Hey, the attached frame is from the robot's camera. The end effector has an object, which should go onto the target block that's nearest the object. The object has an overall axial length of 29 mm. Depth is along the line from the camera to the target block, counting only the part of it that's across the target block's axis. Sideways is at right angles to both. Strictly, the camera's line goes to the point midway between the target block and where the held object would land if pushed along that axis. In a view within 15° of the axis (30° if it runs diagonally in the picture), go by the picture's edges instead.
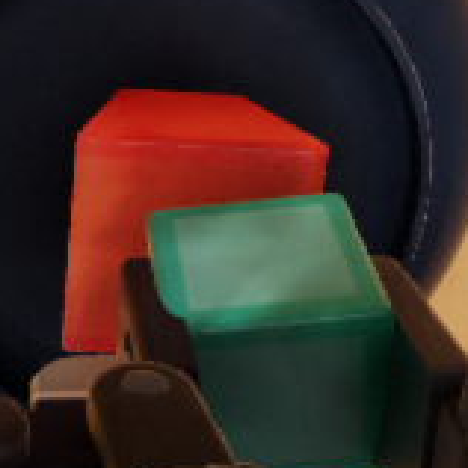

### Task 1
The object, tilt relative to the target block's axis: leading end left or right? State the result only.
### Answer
right
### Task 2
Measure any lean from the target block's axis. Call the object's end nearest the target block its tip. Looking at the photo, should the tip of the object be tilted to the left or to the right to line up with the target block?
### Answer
To the left.
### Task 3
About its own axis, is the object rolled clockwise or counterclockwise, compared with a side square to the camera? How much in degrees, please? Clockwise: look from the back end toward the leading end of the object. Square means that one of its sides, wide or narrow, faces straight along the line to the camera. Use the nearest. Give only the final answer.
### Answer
clockwise, 10.8°
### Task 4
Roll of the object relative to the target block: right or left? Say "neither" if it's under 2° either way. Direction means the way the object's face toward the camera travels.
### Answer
left
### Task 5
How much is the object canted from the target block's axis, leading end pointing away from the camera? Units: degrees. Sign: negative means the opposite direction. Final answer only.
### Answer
-8.8
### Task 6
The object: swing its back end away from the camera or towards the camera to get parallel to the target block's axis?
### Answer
towards
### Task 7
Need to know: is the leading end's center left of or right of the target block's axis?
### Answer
right
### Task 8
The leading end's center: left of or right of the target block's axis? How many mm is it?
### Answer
right, 6.2 mm
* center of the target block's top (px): (193, 253)
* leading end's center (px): (246, 277)
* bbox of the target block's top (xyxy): [62, 133, 331, 362]
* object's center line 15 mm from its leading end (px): (262, 338)
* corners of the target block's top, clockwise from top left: (78, 133), (331, 146), (298, 362), (62, 354)
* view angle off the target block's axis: 24.5°
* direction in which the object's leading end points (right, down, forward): [-0.05, -0.52, 0.85]
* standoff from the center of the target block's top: 14.5 mm
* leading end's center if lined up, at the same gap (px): (207, 291)
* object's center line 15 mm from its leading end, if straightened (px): (266, 321)
